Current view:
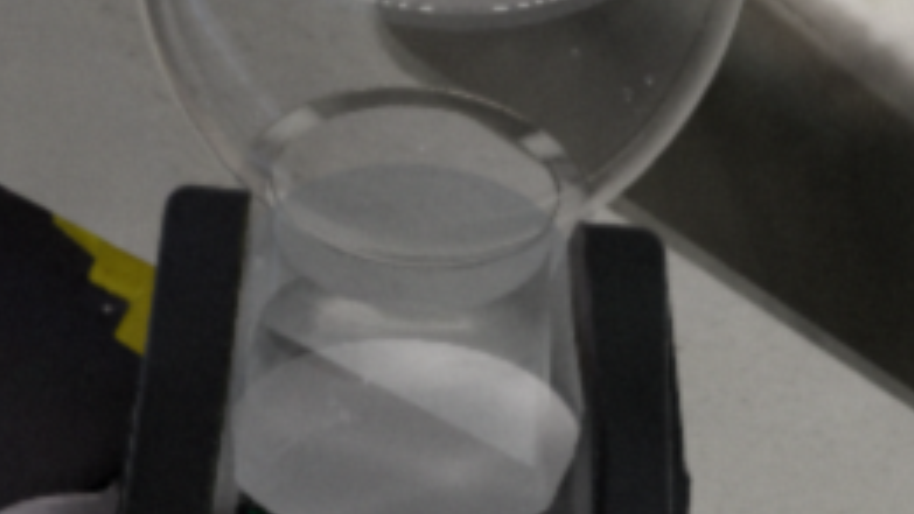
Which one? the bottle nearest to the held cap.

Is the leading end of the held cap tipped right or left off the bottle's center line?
Left

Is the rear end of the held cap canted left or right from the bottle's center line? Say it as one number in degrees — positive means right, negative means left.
3

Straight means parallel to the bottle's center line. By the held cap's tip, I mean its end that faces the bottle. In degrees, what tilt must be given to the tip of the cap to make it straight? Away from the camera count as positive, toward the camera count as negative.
-5°

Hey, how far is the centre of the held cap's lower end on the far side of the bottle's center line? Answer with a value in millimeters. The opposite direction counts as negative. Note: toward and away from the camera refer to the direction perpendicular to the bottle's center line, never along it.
-0.8

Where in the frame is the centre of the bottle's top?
(410, 228)

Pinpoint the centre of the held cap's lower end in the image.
(406, 284)

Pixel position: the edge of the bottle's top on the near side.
(422, 102)

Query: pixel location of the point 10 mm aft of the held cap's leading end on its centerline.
(404, 375)

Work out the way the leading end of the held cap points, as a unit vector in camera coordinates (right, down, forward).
[0.01, -0.69, 0.72]

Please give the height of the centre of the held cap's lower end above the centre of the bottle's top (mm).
6.9

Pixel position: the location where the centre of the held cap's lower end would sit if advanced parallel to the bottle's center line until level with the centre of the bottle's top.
(412, 223)

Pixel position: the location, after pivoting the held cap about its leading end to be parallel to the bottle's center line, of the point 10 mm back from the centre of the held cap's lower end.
(397, 380)
